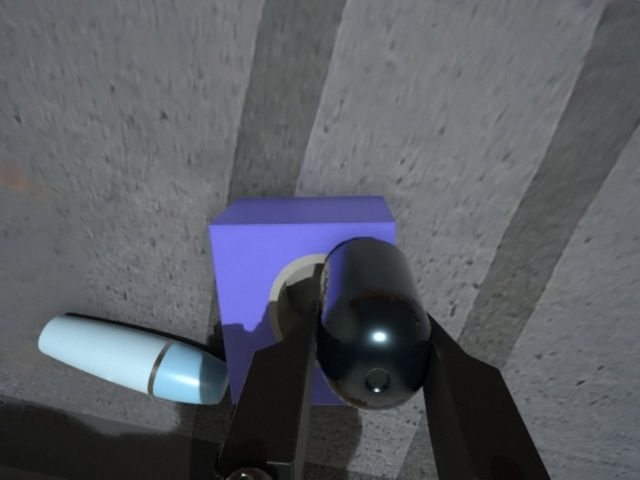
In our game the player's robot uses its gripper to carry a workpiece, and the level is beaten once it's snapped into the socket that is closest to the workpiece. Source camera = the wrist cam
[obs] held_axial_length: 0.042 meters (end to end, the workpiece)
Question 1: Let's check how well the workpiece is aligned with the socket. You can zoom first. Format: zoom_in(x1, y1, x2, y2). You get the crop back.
zoom_in(220, 110, 530, 420)
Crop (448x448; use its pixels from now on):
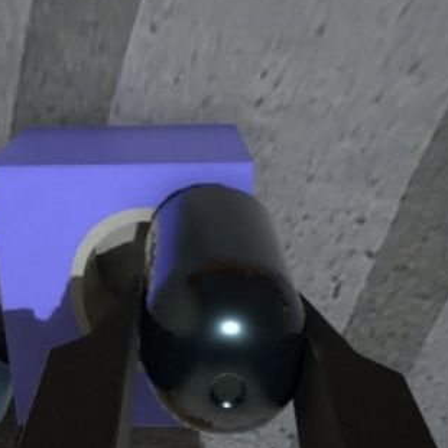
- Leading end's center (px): [212, 257]
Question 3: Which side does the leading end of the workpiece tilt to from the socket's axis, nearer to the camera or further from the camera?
Nearer
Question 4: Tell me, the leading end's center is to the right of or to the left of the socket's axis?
Right
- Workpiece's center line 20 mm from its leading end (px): [218, 310]
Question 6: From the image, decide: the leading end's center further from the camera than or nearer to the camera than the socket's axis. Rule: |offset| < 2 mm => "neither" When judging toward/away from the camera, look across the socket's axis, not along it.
Nearer
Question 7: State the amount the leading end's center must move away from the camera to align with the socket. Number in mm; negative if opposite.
13.3
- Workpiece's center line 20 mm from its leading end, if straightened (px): [218, 303]
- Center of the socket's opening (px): [149, 295]
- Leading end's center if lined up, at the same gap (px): [148, 308]
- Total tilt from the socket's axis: 5 degrees
